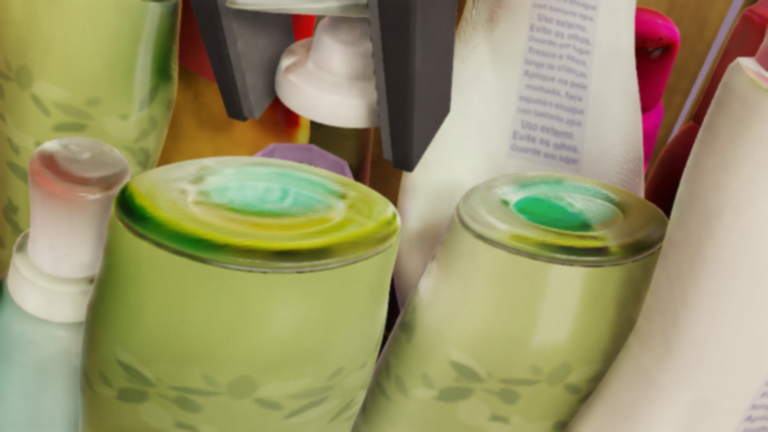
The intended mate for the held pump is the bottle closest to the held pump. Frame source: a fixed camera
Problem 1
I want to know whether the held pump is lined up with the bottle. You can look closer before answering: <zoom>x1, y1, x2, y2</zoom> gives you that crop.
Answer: <zoom>120, 0, 440, 320</zoom>
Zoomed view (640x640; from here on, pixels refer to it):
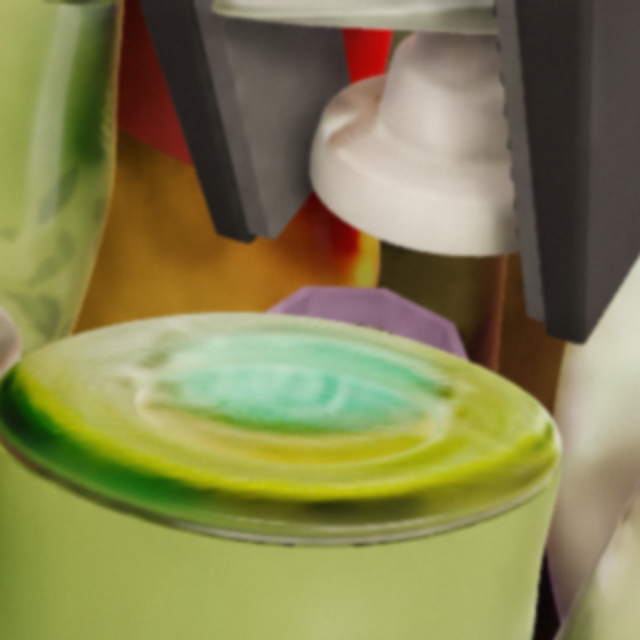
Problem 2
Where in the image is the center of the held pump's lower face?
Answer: (447, 189)
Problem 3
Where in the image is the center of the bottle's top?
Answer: (364, 347)
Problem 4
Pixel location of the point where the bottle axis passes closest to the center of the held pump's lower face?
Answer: (397, 183)
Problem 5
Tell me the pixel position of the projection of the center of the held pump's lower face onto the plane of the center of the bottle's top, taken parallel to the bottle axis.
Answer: (412, 351)
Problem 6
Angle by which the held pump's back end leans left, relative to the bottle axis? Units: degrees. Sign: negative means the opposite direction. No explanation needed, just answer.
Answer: 5
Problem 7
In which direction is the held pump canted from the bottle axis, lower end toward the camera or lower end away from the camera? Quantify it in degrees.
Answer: Toward, 1°
